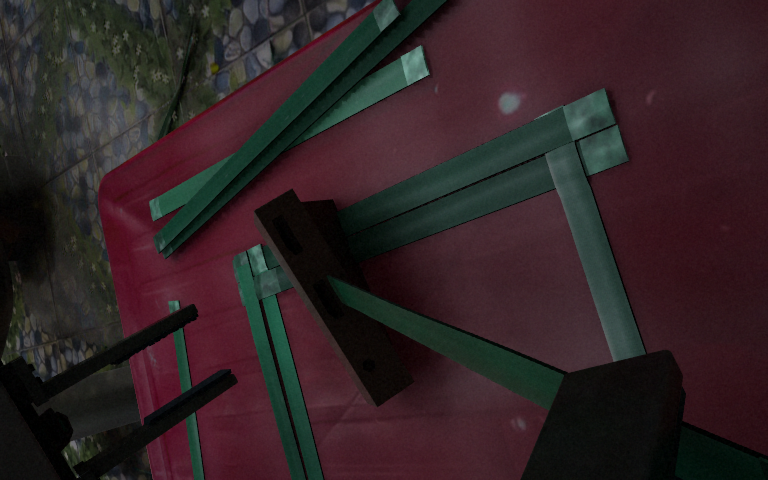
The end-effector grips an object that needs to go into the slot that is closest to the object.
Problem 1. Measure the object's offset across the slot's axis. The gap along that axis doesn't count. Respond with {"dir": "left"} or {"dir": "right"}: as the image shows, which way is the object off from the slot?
{"dir": "right"}

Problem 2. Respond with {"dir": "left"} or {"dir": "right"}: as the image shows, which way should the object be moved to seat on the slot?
{"dir": "left"}

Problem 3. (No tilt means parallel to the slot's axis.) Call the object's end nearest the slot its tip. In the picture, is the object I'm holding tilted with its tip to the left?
Yes

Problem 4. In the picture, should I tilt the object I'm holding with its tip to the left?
No

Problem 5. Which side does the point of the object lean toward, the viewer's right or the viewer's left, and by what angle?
The viewer's left, 8°

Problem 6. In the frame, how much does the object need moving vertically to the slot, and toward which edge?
5.1 mm, toward the bottom edge

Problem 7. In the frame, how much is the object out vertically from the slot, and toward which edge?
5.1 mm, toward the top edge

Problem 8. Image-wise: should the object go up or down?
Down

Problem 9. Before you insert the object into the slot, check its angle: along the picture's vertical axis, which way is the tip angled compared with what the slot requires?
Up
